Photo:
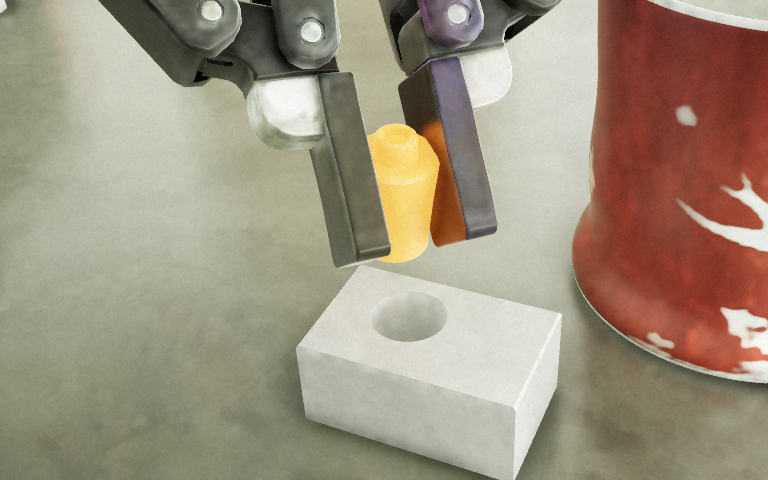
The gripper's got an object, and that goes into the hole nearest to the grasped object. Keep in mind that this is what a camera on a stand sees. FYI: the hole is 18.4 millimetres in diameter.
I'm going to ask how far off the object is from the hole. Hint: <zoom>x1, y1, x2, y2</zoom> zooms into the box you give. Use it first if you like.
<zoom>170, 60, 560, 450</zoom>
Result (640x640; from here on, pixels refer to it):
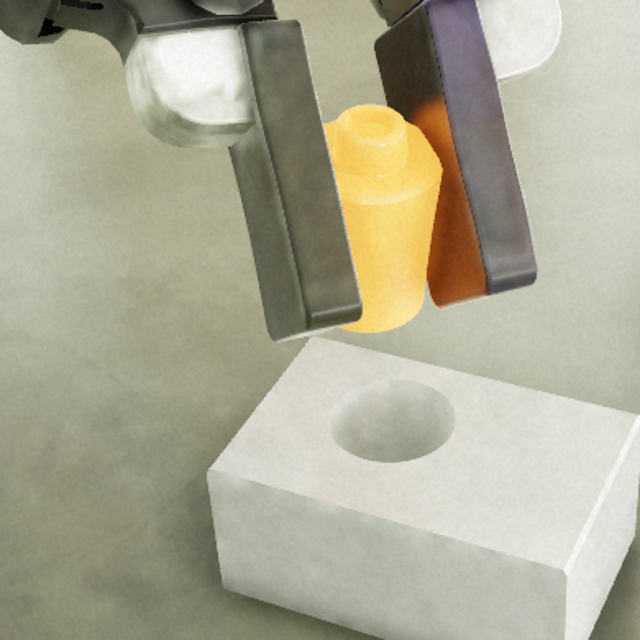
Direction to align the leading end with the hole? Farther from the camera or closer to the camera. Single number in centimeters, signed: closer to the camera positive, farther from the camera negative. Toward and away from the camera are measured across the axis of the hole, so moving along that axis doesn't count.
-0.2
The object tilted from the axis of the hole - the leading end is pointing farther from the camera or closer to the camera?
farther
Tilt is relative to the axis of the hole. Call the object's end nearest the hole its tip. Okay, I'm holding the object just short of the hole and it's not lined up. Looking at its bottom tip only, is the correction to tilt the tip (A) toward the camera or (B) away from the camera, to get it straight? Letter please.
A
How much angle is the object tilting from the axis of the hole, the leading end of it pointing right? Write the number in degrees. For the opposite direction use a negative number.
-4
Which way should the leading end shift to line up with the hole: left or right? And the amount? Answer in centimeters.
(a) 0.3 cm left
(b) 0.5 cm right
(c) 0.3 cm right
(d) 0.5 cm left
c
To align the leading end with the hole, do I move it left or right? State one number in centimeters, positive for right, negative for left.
0.3
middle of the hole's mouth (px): (392, 419)
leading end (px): (366, 293)
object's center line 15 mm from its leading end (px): (368, 206)
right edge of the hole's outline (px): (455, 416)
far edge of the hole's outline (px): (389, 379)
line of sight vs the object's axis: 48°
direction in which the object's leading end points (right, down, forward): [-0.01, 0.74, 0.67]
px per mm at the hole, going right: 6.9
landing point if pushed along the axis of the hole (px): (374, 427)
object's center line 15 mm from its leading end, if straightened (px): (361, 199)
